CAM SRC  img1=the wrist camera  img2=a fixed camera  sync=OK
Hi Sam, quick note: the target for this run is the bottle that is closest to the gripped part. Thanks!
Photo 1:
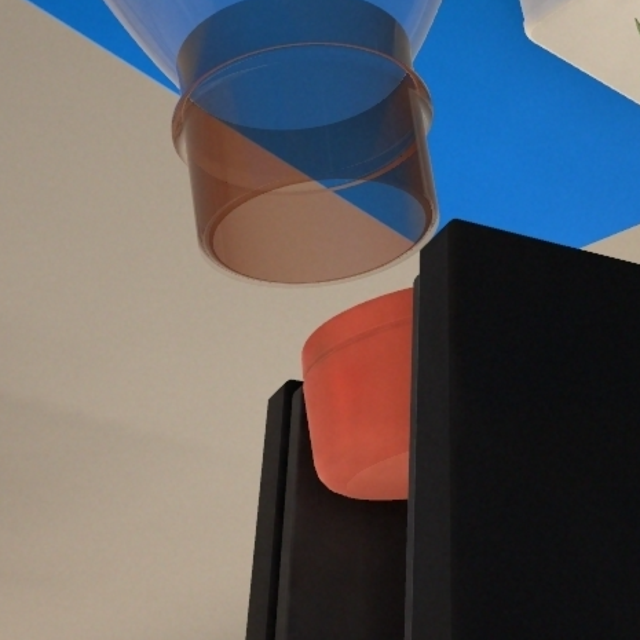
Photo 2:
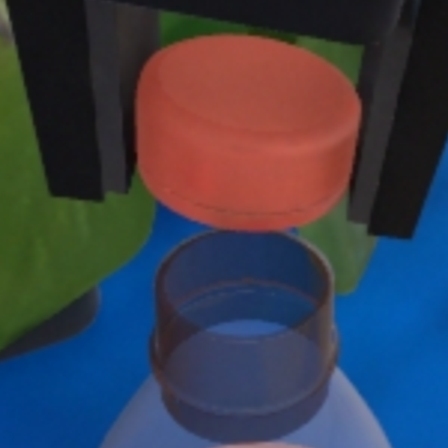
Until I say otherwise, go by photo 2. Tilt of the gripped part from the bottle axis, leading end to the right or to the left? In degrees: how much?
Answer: left, 4 deg
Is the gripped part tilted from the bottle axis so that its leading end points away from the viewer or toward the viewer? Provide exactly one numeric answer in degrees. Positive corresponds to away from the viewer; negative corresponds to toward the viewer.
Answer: -2
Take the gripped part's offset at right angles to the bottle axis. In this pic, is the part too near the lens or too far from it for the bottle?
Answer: Too far
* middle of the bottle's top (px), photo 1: [321, 234]
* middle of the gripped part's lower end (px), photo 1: [440, 329]
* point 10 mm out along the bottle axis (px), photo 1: [333, 319]
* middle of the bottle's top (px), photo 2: [246, 279]
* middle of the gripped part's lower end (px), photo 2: [246, 170]
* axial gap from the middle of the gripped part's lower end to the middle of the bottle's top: 11.3 mm
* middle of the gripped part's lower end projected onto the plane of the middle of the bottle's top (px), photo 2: [246, 228]
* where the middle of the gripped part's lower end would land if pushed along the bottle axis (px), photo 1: [423, 237]
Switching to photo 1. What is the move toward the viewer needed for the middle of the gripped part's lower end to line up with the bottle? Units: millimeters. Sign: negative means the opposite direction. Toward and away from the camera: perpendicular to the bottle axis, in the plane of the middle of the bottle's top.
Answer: 4.2
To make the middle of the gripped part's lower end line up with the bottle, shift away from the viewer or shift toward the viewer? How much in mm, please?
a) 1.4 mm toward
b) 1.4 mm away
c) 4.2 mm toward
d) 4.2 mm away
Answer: c
